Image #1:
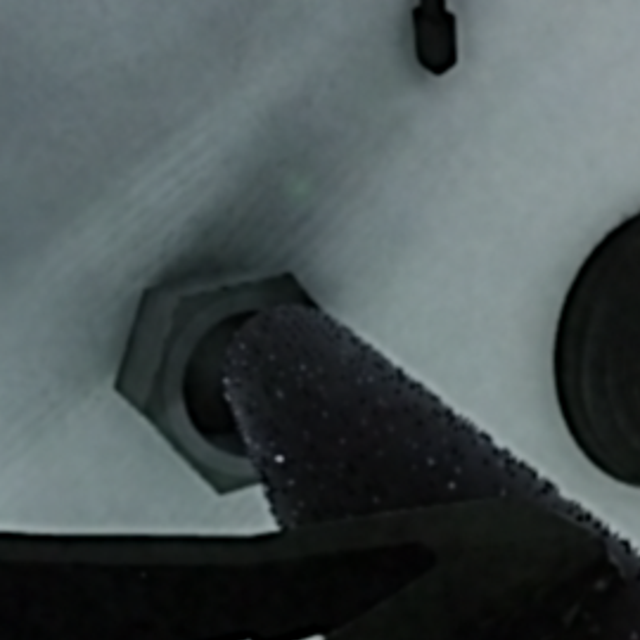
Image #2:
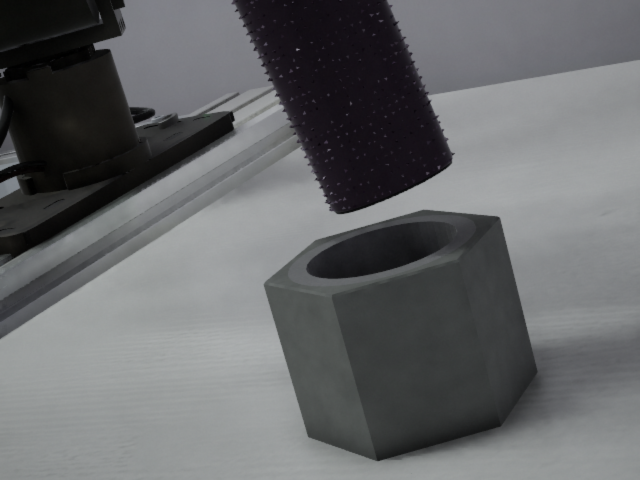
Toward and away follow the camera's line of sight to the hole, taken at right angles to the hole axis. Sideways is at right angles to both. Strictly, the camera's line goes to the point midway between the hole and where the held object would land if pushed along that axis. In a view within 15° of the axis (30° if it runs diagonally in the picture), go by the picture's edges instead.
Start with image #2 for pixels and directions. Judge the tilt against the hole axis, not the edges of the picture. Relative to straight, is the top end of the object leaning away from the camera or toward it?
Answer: It leans 6 degrees away from the camera.
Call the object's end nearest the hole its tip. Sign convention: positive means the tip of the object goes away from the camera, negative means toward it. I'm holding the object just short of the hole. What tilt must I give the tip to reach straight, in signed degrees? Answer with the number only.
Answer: 6
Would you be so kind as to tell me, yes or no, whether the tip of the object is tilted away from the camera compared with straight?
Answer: No
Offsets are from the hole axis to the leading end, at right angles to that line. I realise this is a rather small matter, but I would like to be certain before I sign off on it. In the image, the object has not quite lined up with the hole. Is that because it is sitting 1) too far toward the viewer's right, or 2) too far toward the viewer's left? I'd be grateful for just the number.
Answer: 1
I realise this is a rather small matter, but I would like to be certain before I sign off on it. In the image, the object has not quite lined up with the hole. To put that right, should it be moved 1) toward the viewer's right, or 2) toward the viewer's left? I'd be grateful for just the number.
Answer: 2
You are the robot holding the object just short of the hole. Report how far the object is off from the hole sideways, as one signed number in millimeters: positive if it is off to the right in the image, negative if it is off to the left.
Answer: +7.6 mm
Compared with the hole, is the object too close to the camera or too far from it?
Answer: Too close
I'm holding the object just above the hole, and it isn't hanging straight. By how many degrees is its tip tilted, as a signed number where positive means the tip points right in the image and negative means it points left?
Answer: 9°
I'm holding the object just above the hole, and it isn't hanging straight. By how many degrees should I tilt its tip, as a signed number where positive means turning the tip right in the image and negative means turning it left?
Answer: -9°
